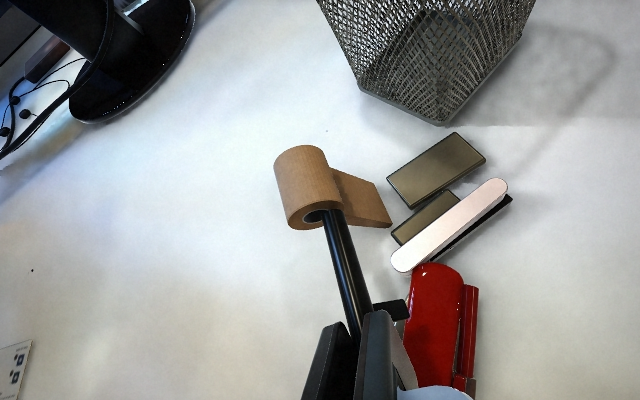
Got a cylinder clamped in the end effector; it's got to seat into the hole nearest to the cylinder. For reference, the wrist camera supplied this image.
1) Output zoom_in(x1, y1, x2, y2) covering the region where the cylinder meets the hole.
zoom_in(250, 170, 380, 300)
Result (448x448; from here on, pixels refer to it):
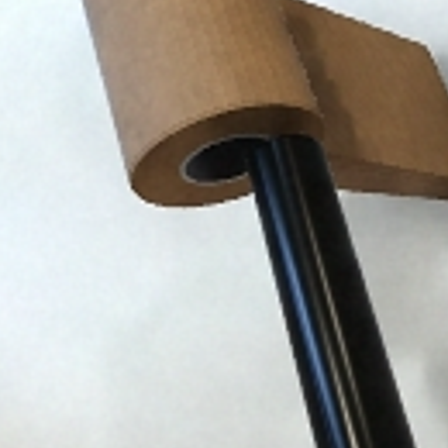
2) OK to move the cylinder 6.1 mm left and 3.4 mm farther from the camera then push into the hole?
No. Swing the cylinder's back end 4° right and 5° farther from the camera, pivoting on its leading end. Then make that move, and guide it straight in.
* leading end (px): [283, 153]
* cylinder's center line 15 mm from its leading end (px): [318, 276]
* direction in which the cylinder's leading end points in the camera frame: [-0.21, -0.81, 0.55]
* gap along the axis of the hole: 3.0 mm
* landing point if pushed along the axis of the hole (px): [275, 130]
